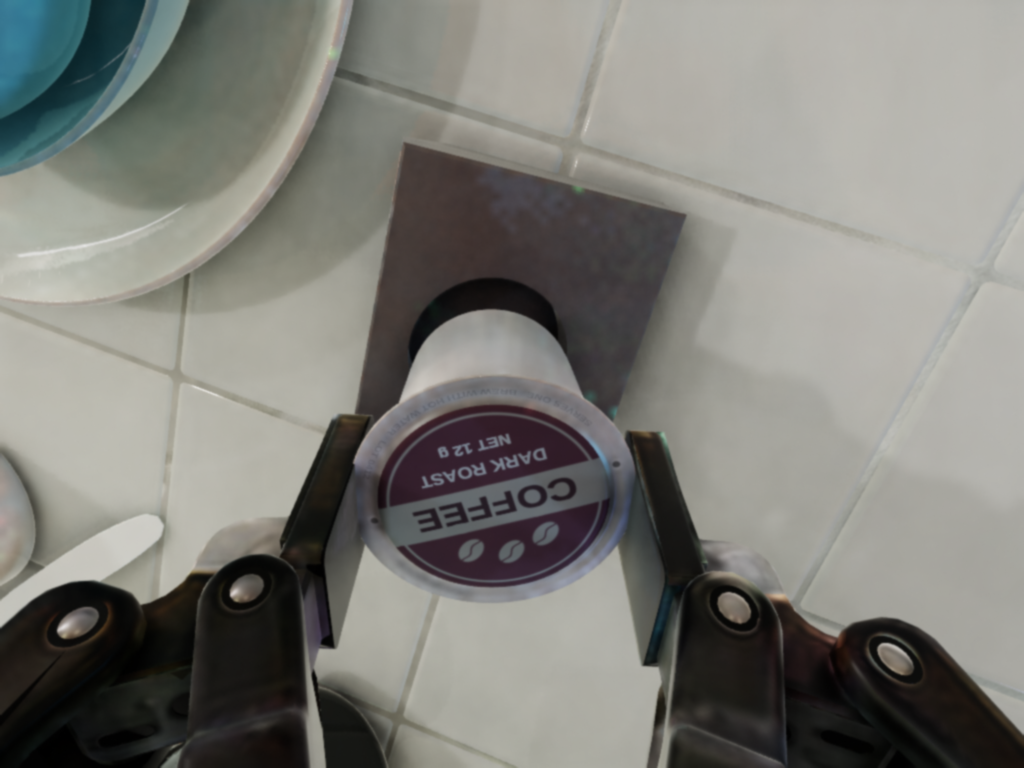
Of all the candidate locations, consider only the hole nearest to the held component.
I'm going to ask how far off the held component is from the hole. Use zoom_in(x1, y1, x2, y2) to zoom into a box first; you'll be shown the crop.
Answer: zoom_in(300, 250, 650, 600)
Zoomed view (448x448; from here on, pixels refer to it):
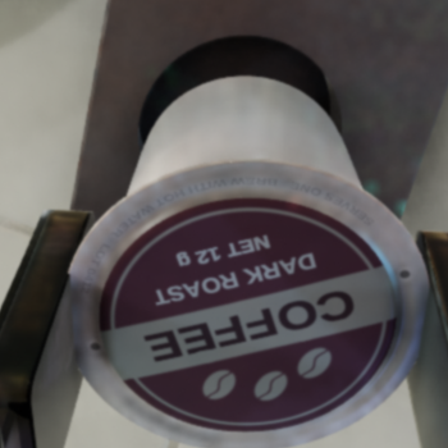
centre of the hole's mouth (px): x=241, y=135
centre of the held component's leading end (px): x=244, y=166
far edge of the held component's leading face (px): x=268, y=245
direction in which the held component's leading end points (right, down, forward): [-0.04, -0.48, 0.87]
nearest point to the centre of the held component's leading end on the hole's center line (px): x=247, y=153
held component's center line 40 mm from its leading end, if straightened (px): x=278, y=283
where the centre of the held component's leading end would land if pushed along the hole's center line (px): x=239, y=147

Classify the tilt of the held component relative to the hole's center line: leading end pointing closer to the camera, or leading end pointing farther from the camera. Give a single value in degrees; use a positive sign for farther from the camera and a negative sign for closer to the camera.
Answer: -1.9

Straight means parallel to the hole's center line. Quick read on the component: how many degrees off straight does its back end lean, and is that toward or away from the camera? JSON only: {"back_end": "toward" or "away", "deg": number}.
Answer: {"back_end": "away", "deg": 1.9}

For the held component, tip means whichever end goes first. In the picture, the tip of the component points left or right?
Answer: right

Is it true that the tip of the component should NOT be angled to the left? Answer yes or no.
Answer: no

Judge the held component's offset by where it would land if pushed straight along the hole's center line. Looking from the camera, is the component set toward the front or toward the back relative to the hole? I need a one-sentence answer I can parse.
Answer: It is set toward the back.
